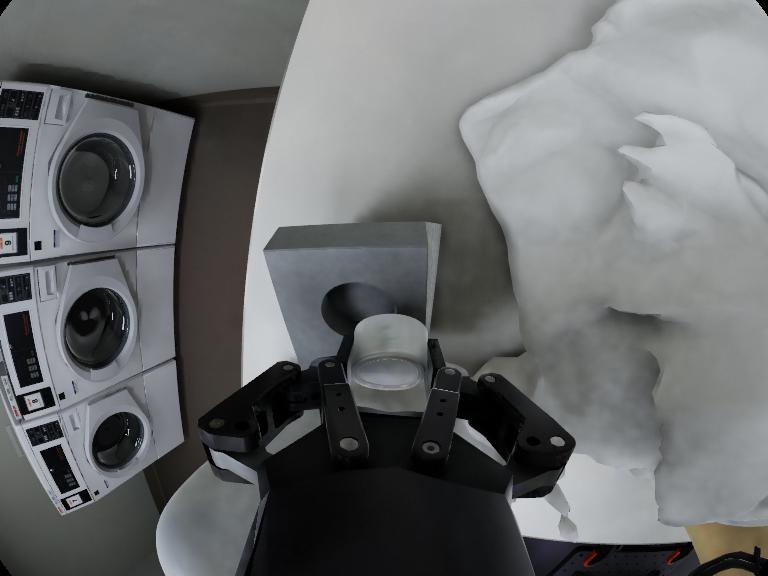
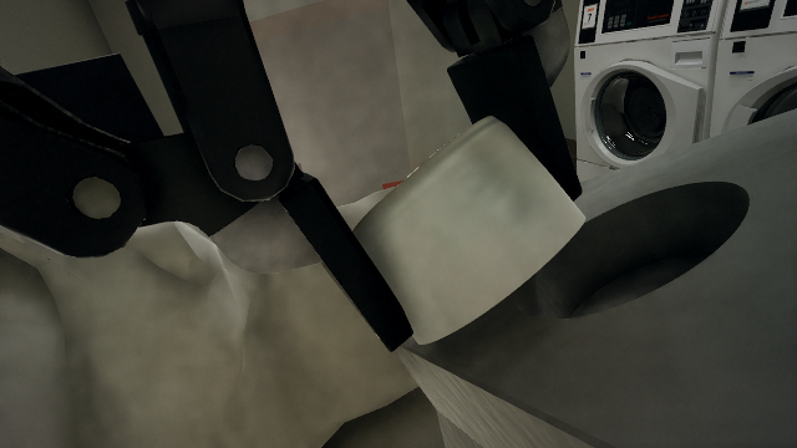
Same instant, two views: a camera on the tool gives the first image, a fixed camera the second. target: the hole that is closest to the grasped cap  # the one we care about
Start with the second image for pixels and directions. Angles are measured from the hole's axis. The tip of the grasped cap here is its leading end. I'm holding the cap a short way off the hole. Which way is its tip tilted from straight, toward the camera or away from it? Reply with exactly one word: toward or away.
toward
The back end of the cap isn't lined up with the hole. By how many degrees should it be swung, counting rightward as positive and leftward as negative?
+5°
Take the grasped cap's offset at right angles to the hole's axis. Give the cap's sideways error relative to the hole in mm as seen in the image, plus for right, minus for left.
-23.0 mm
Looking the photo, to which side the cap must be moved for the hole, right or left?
Right
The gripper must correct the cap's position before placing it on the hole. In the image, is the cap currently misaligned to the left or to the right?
To the left
